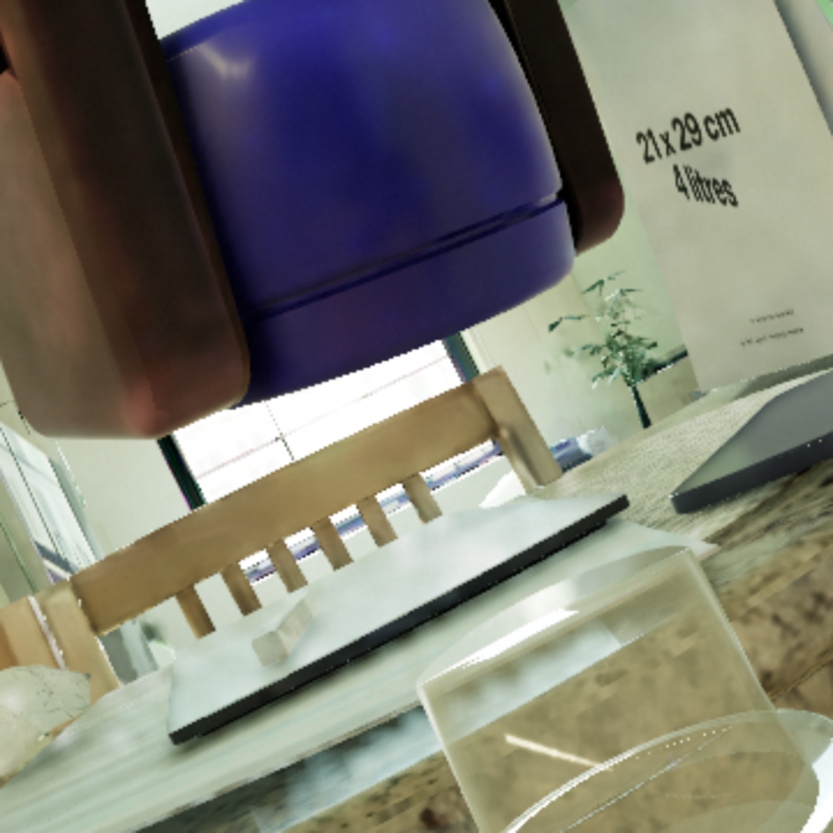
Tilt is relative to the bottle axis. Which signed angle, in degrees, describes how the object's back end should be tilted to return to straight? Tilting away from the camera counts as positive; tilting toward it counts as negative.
+11°
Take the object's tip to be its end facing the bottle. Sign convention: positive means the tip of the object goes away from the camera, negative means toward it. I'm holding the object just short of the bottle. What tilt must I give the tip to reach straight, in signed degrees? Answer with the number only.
-11
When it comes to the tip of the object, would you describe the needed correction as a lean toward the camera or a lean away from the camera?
Toward
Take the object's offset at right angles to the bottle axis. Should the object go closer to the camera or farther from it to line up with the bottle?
Farther
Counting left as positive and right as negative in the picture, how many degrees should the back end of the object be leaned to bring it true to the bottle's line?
7°
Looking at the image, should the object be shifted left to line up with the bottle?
No
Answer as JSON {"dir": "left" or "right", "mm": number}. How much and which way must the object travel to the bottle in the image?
{"dir": "right", "mm": 2}
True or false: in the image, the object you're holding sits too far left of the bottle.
True
